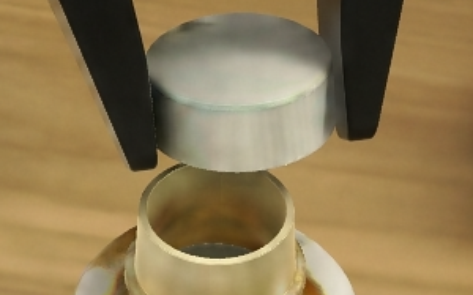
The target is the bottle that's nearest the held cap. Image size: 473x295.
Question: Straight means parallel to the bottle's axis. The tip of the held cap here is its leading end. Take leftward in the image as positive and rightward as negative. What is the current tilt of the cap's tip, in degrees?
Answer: -3°
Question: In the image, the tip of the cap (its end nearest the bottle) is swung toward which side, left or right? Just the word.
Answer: right
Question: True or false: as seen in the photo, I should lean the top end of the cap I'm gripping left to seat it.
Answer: False
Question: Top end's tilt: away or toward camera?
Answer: away
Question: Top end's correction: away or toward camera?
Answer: toward
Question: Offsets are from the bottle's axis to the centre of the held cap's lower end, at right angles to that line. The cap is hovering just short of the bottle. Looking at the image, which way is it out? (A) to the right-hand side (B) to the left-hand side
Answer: A
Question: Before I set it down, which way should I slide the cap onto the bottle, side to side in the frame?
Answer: Left
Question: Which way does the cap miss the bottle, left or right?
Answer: right
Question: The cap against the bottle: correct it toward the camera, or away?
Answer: toward the camera
